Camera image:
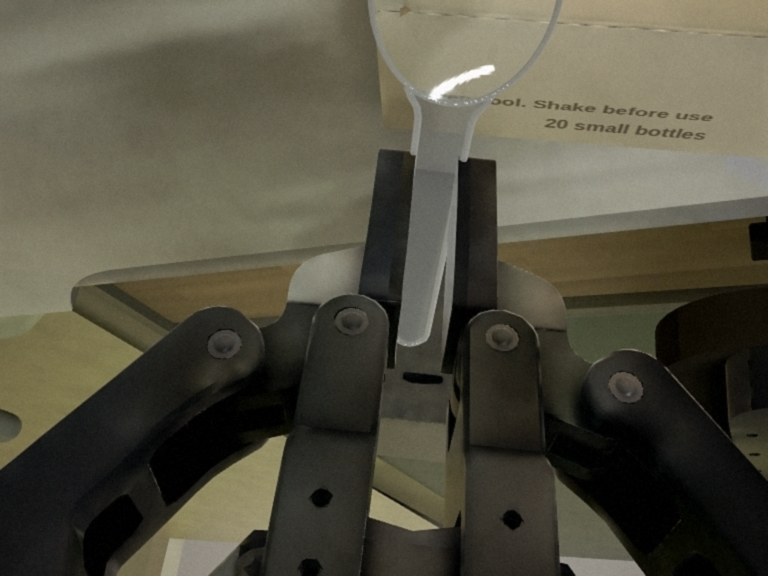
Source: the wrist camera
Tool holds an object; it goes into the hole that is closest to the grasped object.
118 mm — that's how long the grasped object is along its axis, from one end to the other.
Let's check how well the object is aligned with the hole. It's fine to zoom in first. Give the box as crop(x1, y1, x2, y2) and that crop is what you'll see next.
crop(300, 220, 490, 410)
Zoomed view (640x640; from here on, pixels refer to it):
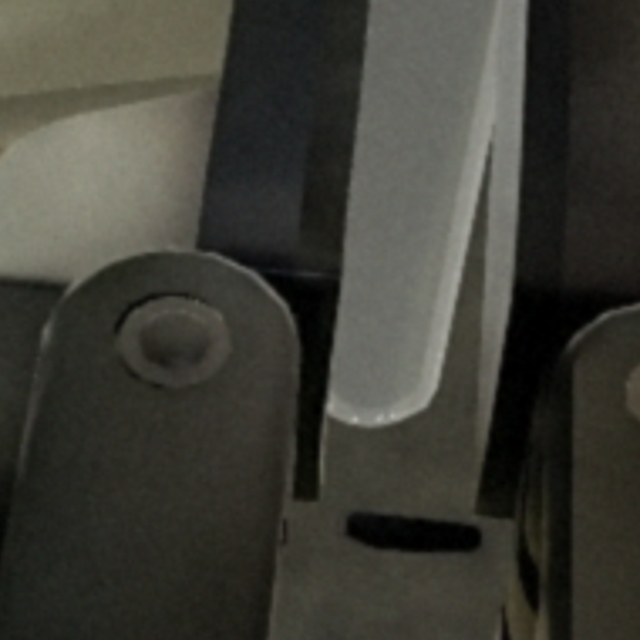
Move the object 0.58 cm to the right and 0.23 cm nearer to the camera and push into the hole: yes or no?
No. Tilt the object's rear end 11° nearer to the camera, pivoting on its leading end. Then make that move, and slide it straight in.
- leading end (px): (361, 417)
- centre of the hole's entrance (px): (412, 534)
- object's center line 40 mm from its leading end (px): (418, 84)
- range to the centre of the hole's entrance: 21.8 cm
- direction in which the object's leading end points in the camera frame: [-0.07, 0.59, 0.80]
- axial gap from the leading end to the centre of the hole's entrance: 1.75 cm
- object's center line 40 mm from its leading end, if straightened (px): (400, 185)
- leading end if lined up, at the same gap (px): (430, 460)
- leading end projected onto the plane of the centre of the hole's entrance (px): (348, 494)
